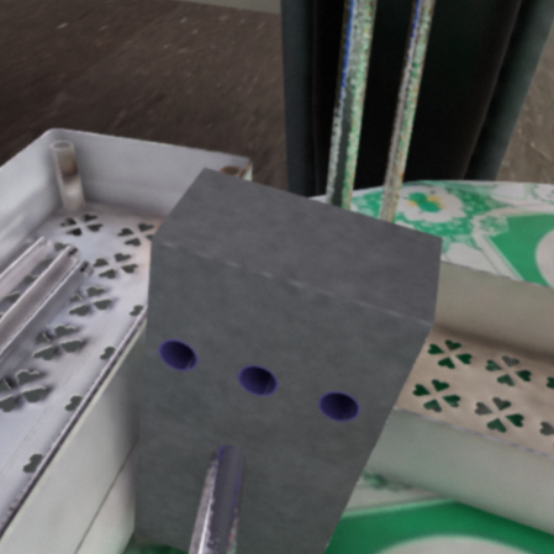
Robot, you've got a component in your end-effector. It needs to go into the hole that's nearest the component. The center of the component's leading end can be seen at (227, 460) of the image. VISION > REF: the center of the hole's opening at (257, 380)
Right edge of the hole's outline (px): (275, 387)
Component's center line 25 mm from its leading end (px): (215, 535)
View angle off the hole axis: 46.3°
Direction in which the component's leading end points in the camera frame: [0.03, -0.34, 0.94]
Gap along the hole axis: 24.6 mm
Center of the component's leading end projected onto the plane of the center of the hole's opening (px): (258, 381)

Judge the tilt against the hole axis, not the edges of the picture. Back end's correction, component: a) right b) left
b

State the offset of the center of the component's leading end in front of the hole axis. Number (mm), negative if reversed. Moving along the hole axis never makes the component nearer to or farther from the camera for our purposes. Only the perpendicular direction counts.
0.1

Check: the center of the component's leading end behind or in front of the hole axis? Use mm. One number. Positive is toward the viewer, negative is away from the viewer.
0.1

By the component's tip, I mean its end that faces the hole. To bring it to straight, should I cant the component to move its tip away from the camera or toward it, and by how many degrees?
Tip toward the camera, 23.9°

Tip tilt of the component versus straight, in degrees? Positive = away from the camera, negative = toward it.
+23.9°
